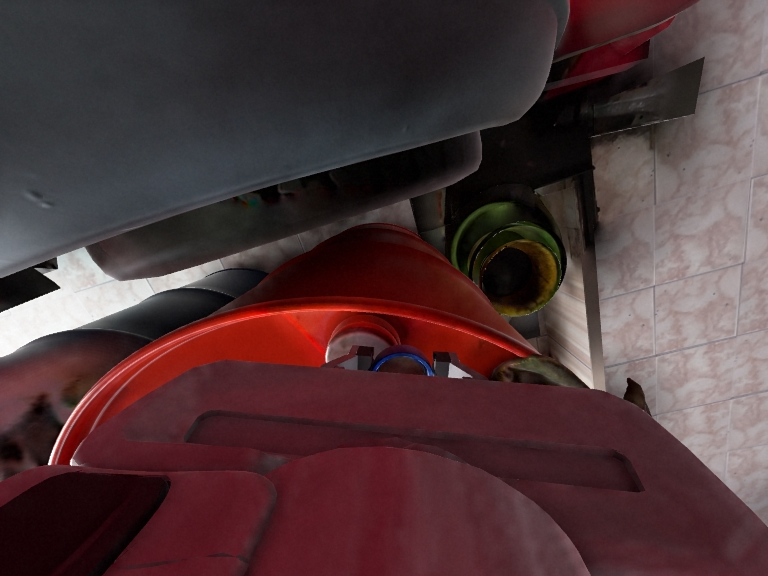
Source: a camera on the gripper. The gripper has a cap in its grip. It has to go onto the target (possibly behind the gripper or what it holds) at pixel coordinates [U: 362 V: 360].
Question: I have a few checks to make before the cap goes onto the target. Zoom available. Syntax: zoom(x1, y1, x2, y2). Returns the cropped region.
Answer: zoom(280, 240, 510, 470)
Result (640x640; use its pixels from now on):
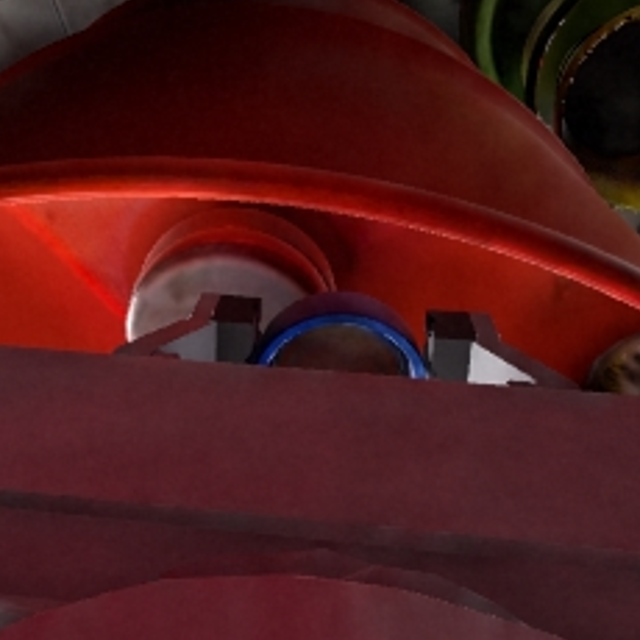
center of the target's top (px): (229, 335)
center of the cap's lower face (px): (337, 361)
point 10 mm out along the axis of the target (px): (226, 357)
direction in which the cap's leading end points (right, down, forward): [0.01, -0.30, 0.96]
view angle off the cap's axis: 34°
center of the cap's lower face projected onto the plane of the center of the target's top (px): (335, 338)
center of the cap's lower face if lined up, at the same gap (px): (226, 358)
